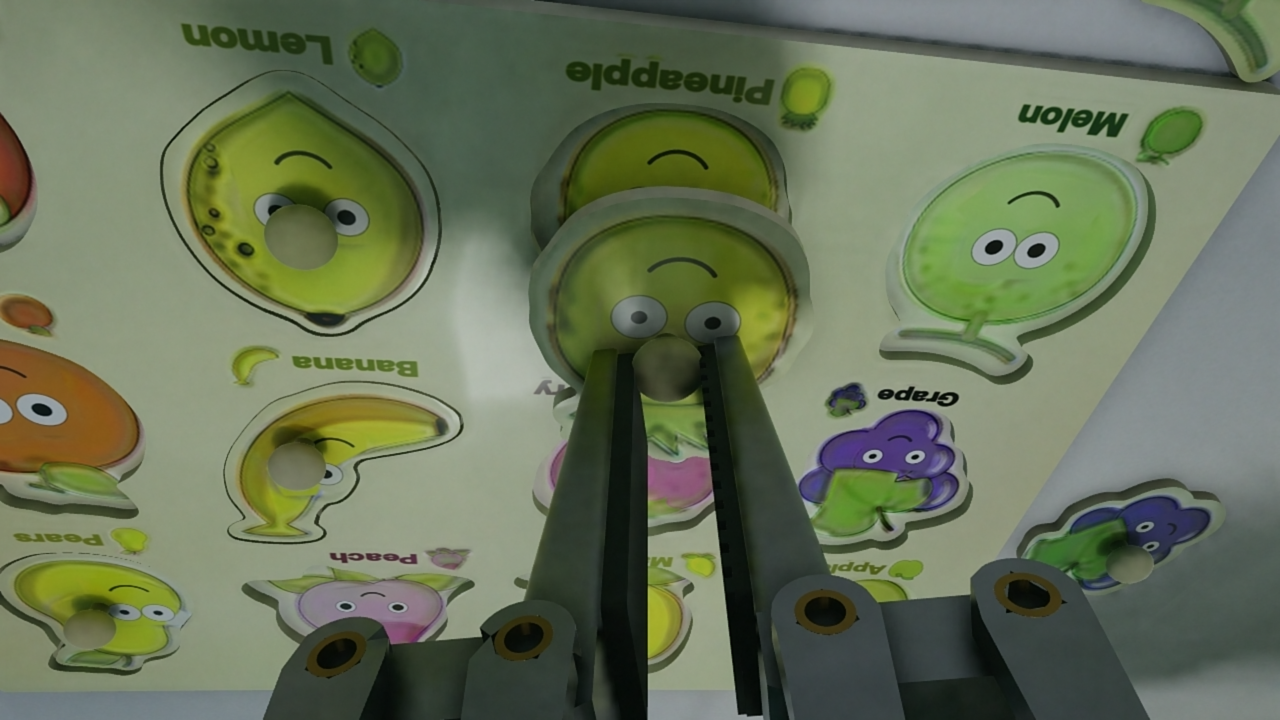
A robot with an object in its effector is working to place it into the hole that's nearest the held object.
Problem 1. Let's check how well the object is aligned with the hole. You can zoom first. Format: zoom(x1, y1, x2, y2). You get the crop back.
zoom(340, 50, 960, 670)
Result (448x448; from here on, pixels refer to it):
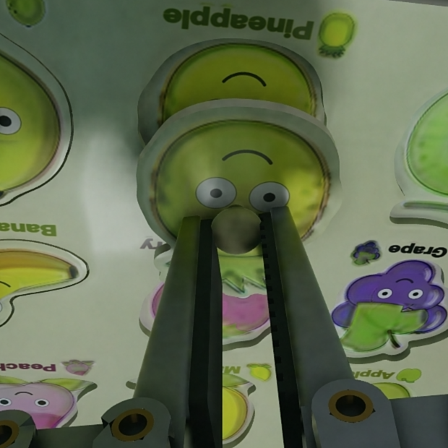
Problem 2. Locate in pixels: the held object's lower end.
[237, 207]
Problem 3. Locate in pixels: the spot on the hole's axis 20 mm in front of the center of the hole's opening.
[234, 192]
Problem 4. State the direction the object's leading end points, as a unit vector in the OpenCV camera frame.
[-0.01, -0.68, 0.73]
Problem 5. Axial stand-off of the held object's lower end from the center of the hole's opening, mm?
23 mm
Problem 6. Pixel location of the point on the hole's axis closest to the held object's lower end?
[235, 200]
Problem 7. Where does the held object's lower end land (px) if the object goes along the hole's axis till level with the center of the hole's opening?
[230, 154]
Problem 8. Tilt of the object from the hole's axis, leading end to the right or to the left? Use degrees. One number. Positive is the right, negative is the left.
+3
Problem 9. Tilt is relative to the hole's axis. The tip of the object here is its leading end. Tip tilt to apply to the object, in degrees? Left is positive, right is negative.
+3°
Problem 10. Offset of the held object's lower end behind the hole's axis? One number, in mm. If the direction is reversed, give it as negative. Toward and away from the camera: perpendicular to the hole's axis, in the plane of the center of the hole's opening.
+2
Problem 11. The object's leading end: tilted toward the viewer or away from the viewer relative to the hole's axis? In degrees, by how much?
Toward, 1 degree
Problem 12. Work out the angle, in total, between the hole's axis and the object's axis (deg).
3 degrees
